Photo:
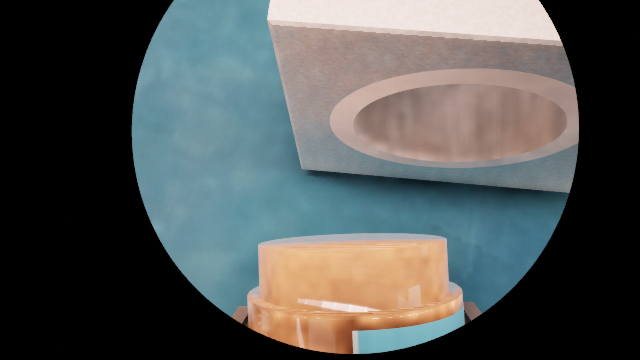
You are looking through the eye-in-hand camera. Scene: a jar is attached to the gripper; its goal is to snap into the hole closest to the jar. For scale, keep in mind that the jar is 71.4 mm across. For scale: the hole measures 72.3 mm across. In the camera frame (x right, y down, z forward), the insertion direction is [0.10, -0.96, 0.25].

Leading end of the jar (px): (351,240)
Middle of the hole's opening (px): (453,131)
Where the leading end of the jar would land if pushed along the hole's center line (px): (360,124)
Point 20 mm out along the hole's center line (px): (451,184)
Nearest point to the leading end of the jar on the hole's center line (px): (450,249)
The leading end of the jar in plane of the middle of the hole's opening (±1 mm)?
No
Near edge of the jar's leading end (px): (340,251)
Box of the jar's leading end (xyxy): [258, 233, 446, 251]
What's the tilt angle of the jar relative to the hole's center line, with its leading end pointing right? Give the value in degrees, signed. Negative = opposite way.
-6
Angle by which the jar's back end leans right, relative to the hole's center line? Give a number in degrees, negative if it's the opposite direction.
6
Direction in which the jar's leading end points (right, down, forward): [-0.04, -1.00, 0.05]
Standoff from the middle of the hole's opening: 42.7 mm
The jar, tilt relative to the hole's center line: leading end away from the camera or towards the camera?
Towards
